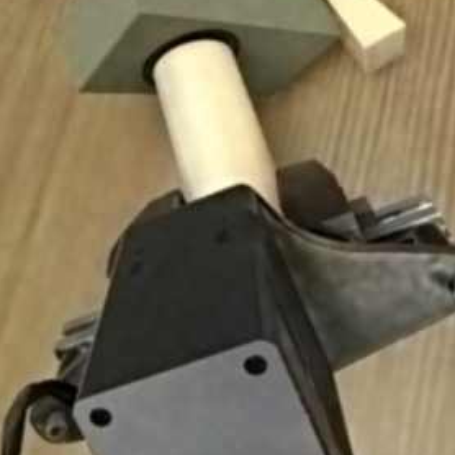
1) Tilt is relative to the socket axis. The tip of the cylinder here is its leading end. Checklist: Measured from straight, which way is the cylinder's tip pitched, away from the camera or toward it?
The tip is pitched 2° away from the camera.
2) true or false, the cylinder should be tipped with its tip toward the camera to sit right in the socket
true
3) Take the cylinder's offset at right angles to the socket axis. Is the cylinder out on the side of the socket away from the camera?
No
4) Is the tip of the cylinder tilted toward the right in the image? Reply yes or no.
yes
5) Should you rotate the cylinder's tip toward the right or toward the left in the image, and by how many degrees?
Toward the left, 2°
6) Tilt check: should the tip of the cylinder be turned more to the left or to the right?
left
